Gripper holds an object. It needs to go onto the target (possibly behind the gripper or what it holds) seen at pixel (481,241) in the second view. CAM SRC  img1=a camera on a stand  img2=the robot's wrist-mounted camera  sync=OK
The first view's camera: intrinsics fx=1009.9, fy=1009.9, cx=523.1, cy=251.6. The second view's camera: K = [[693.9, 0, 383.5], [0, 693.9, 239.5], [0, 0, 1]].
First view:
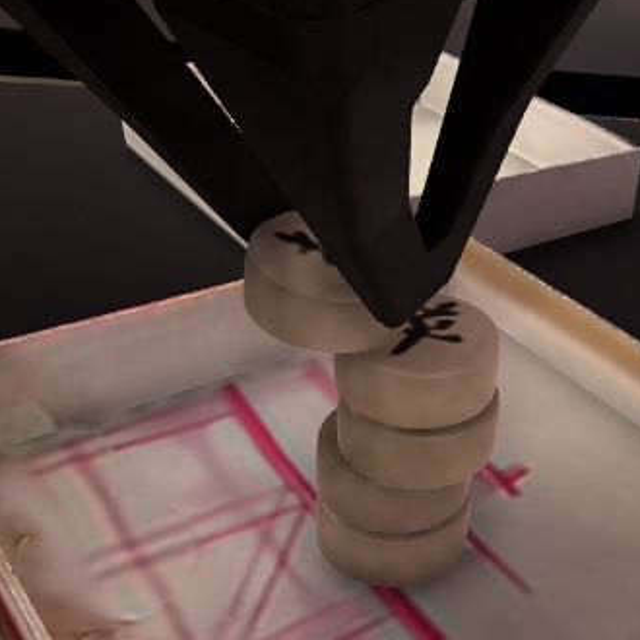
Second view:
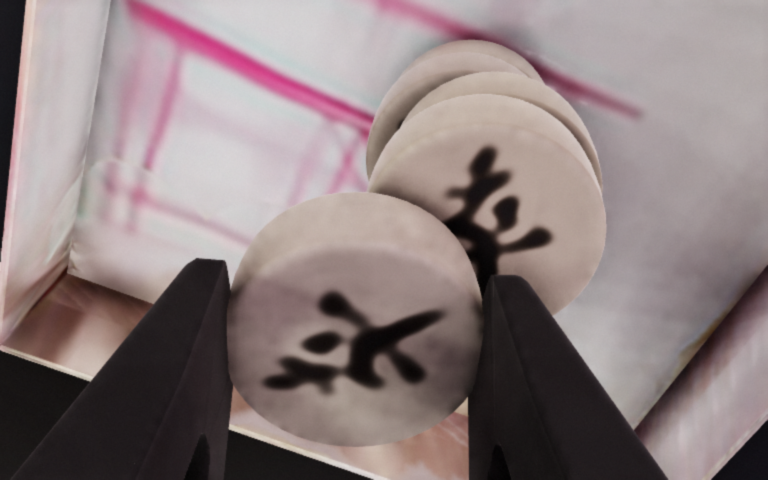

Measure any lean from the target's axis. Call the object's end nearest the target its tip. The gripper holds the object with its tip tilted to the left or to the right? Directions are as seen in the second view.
The tip is tilted to the left.
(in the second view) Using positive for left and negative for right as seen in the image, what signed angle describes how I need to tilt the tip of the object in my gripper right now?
-7.0°
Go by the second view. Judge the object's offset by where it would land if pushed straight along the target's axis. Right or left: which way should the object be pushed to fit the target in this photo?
It should be pushed to the right.
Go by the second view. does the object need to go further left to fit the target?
no
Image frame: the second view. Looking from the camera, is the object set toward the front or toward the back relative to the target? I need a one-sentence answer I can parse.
It is set toward the back.
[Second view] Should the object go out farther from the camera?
No
